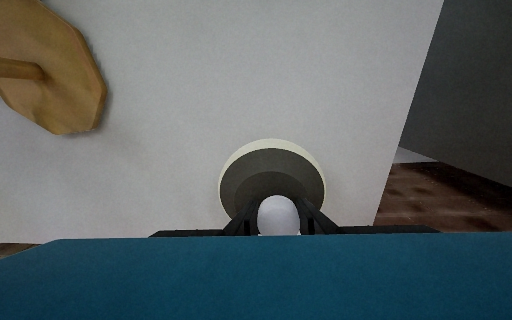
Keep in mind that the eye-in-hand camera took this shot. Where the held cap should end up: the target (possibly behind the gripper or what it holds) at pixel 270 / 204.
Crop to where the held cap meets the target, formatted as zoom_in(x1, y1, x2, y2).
zoom_in(200, 120, 360, 280)
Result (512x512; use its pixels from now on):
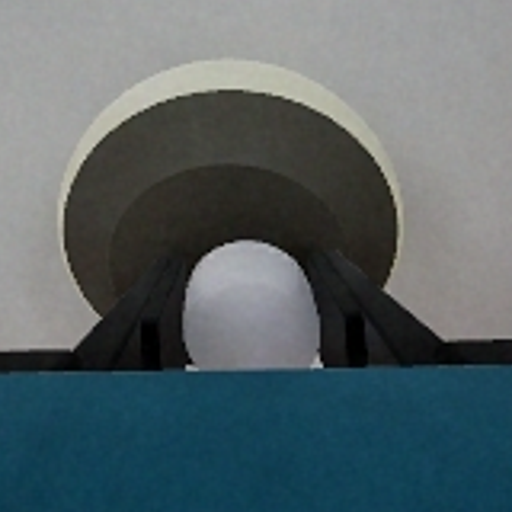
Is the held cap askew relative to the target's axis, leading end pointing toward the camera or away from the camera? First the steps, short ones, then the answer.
If it were straight, the held cap would be seen about 42° from end-on
It's seen about 30° from end-on
Its back end leans 42 - 30 = 12° toward the camera, so its leading end points away from the camera
Answer: Away
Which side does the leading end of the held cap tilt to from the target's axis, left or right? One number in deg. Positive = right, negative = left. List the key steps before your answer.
Leading end at (248, 297)
10 mm back along its center line: (249, 320)
If it were straight, that would be at (250, 327)
The difference has a component of 0.4 px left
At about 4.28 px/mm, that's 0.4 / 4.28 = 0.1 mm
Its back end leans asin(0.1 / 10) = 1° that way, so its leading end points right
Answer: 1
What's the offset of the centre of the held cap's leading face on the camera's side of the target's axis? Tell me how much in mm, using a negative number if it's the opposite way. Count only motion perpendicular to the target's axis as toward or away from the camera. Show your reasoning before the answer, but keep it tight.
Leading end at (248, 297), target at (226, 271)
Gap along the axis ≈ 16.5 mm
Pushed straight on, it lands at (244, 257)
Its miss has a component of 13.9 px toward the camera
Scale that way ≈ 2.82 px/mm
Offset = 13.9 / 2.82 = 4.9 mm
Answer: 4.9
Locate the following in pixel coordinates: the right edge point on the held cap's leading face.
(310, 296)
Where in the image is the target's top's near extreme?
(218, 161)
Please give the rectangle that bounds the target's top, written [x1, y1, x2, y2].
[106, 161, 352, 361]
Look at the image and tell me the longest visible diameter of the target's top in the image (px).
246 px
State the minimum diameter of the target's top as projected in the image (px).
199 px
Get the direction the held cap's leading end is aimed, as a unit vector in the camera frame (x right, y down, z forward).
[0.10, -0.18, 0.98]
